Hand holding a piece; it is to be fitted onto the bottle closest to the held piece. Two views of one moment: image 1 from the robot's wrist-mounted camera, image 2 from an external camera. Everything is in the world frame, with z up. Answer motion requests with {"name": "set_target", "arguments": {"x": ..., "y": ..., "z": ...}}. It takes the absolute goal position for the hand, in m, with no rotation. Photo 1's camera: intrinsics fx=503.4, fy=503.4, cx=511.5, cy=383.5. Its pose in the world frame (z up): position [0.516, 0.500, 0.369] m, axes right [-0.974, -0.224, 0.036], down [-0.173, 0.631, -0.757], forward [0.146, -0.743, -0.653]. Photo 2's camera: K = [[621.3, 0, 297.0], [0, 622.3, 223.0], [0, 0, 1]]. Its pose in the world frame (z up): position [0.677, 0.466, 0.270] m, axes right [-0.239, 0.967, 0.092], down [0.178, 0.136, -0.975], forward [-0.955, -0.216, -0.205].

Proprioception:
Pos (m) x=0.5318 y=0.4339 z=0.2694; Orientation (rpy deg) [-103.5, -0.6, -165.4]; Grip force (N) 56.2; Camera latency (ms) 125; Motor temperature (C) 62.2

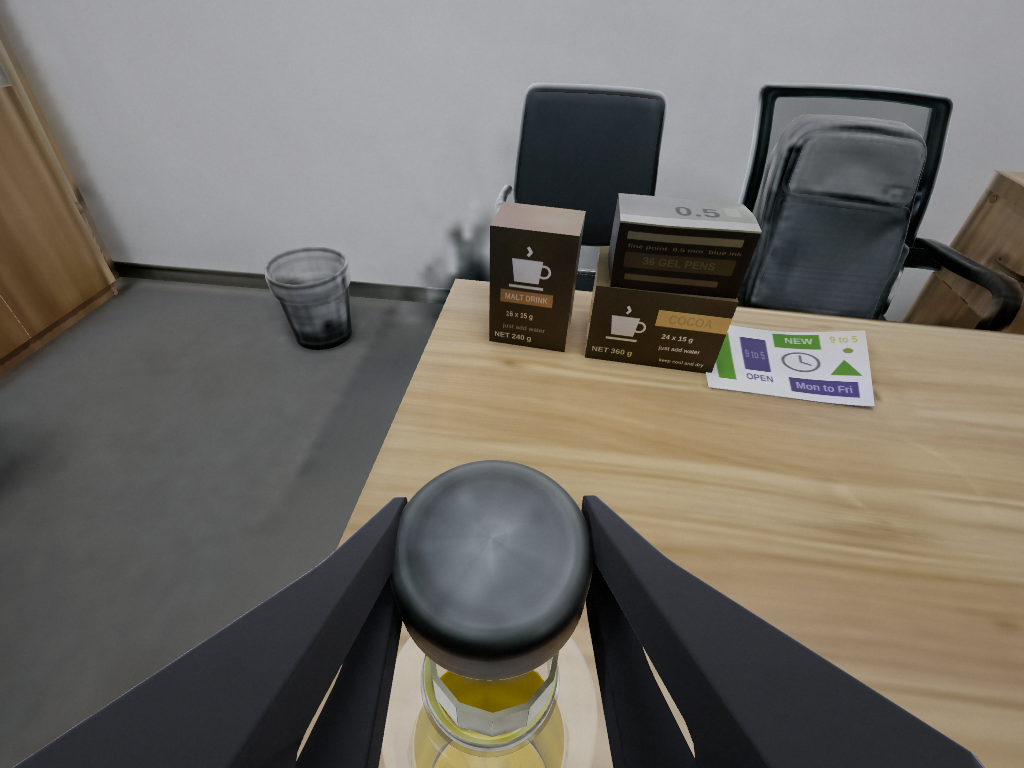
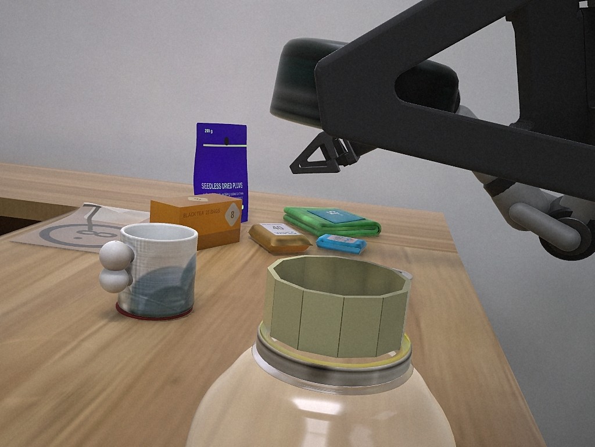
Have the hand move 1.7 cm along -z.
{"name": "set_target", "arguments": {"x": 0.5318, "y": 0.4339, "z": 0.2524}}

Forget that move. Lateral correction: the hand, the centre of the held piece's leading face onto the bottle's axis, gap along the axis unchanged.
{"name": "set_target", "arguments": {"x": 0.5310, "y": 0.4336, "z": 0.2694}}
